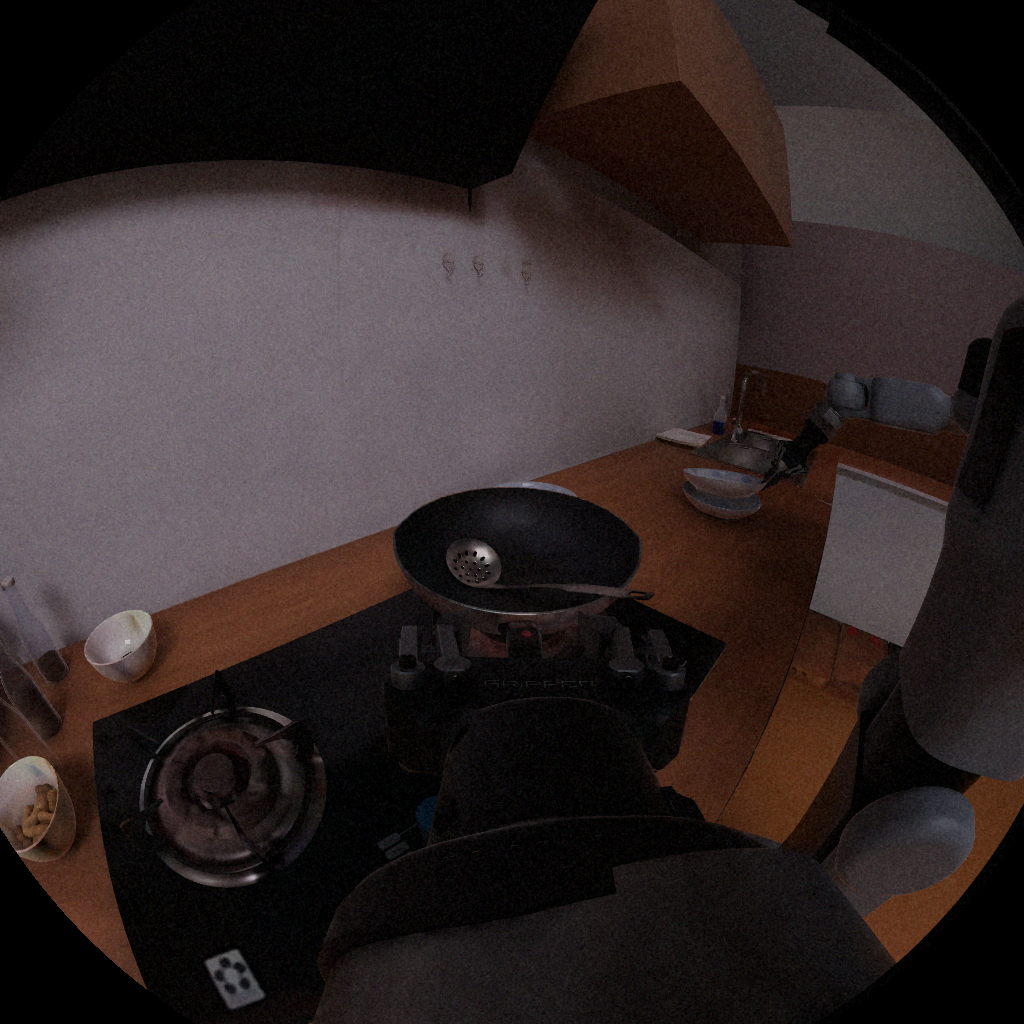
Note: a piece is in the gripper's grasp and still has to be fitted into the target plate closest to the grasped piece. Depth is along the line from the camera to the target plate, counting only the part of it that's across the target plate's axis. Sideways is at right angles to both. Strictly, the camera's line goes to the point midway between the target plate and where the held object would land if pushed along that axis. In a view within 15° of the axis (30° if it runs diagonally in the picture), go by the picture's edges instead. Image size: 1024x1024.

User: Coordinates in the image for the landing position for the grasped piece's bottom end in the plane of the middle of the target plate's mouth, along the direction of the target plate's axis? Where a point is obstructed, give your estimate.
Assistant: [721, 497]

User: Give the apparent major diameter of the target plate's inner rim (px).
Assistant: 79

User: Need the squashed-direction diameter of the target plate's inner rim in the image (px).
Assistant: 25

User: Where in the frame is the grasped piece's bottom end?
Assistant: [722, 492]

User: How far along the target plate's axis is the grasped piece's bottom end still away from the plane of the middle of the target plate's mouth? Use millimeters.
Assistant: Unclear from this far: roughly 2 to 107 mm. A closer look would help.

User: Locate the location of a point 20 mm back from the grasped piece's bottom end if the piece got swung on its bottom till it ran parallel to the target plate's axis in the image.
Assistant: [724, 484]

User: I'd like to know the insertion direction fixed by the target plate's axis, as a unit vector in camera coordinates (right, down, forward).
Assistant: [-0.02, 0.91, 0.41]

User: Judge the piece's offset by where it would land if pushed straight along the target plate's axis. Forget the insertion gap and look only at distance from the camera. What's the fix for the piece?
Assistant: Move it away from the camera.

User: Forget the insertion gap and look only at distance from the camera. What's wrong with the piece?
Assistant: Too close to the camera.

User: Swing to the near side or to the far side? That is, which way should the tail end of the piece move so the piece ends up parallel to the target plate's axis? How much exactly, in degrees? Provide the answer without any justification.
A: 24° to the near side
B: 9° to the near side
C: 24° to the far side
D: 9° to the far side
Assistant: B

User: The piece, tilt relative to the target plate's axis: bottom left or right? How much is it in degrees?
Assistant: 5° right

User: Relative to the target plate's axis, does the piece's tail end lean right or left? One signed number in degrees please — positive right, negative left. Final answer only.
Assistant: -5

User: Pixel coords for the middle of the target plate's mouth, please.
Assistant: [722, 493]

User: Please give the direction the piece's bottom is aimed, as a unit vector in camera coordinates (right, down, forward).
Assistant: [-0.03, 0.97, 0.25]

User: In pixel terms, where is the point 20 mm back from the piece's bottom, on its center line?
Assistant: [723, 484]
